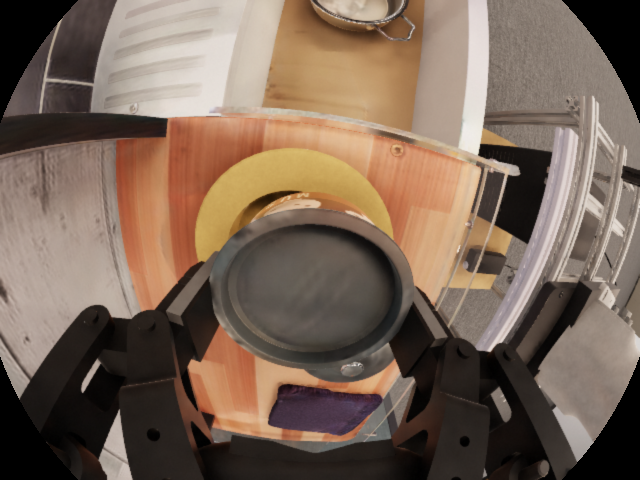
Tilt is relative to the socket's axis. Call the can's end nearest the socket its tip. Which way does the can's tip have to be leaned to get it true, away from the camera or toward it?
Away
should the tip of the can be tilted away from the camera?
yes
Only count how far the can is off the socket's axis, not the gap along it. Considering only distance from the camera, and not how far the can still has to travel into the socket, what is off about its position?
It is too close to the camera
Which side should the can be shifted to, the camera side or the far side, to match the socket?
The far side, 5.9 mm.
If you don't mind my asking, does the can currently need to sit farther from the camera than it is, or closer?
farther
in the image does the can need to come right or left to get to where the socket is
left
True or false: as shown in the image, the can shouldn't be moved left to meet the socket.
False
